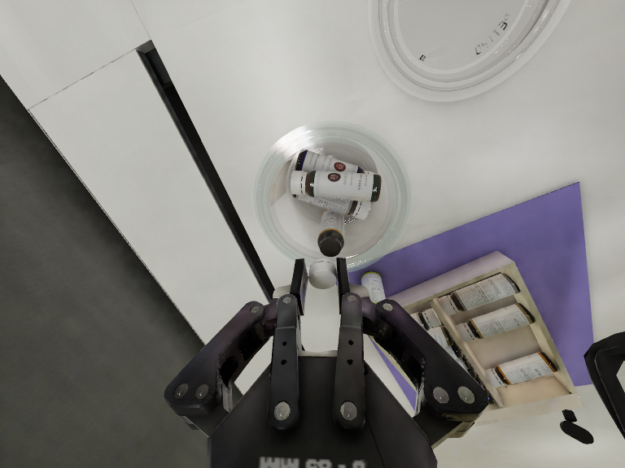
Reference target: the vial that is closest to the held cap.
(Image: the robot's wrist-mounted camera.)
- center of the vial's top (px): (330, 248)
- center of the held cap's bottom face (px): (322, 267)
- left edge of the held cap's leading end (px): (309, 267)
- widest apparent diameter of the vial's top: 21 px
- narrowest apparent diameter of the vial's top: 18 px
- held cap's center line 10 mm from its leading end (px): (322, 277)
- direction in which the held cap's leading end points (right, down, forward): [0.03, -0.59, 0.81]
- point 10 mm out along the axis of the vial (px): (329, 254)
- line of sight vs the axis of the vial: 31°
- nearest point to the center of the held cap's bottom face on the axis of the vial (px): (329, 259)
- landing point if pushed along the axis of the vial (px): (324, 256)
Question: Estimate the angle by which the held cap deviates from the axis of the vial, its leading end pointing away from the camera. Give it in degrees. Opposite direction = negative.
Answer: -9
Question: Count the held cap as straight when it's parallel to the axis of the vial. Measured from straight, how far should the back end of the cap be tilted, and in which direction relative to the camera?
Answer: 9°, toward the camera
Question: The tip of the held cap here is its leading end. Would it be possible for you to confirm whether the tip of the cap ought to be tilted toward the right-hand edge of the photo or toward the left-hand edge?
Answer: It ought to be tilted toward the right-hand edge.
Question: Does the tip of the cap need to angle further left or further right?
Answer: Further right
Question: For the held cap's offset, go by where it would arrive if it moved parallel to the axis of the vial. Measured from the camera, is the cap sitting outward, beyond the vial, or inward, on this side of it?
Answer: Outward
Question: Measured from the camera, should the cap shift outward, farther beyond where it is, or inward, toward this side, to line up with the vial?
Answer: Inward
